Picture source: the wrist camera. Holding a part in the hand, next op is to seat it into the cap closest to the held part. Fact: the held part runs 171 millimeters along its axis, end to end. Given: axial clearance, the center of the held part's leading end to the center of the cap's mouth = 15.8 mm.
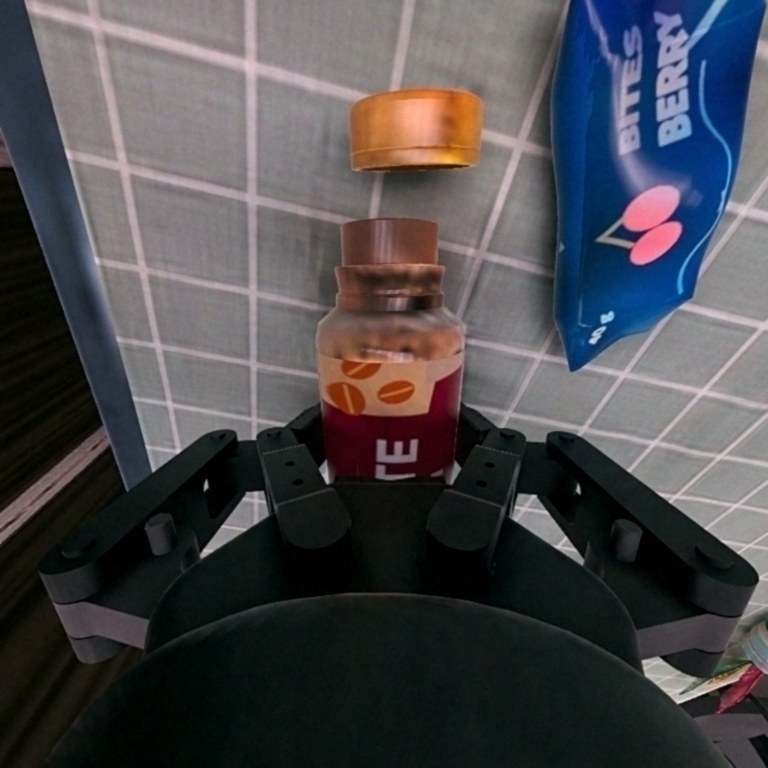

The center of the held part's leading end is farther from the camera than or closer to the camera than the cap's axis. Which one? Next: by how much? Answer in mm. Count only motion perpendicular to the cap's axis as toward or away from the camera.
Hard to tell from this view: probably between 15 mm closer and 5 mm farther. A closer look or another angle would help.
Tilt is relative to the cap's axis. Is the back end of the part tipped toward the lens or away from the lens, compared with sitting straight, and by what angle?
Toward the lens, 13°
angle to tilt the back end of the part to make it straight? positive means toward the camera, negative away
-13°
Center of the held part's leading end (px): (389, 226)
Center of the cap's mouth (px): (414, 168)
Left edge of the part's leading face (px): (341, 226)
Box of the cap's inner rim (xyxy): [359, 164, 471, 171]
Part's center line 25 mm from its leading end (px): (389, 302)
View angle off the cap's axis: 88 deg
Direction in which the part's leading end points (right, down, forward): [-0.01, -0.95, -0.33]
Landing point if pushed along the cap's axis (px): (388, 169)
